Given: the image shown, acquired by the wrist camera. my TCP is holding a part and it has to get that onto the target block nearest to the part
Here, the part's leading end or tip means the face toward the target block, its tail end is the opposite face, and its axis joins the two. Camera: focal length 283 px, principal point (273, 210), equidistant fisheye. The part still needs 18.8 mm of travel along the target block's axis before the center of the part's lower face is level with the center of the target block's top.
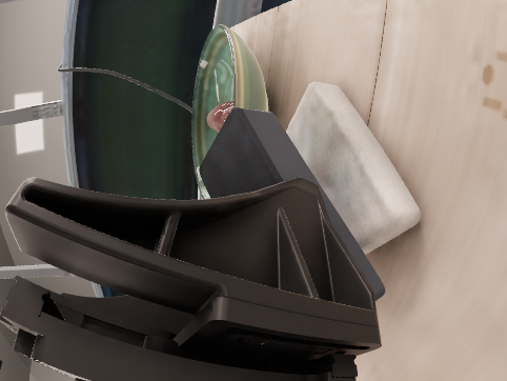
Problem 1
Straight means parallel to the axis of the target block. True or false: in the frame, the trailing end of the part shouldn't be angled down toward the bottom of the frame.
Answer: True
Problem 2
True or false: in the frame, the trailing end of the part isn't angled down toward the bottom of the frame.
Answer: False
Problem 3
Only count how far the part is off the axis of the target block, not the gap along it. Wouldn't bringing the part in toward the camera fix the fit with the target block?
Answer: Yes
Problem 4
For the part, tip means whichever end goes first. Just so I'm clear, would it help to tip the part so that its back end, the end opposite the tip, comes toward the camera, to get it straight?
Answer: No
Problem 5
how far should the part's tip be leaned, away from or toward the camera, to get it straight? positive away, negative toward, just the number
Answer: -16°
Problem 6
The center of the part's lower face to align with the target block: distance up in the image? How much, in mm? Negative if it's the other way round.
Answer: 23.6
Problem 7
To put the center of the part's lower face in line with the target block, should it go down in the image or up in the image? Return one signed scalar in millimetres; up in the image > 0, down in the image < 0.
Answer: 23.6
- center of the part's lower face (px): (293, 216)
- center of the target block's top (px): (320, 174)
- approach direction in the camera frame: [0.90, -0.07, 0.42]
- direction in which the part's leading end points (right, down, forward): [0.75, -0.11, 0.65]
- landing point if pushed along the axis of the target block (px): (320, 214)
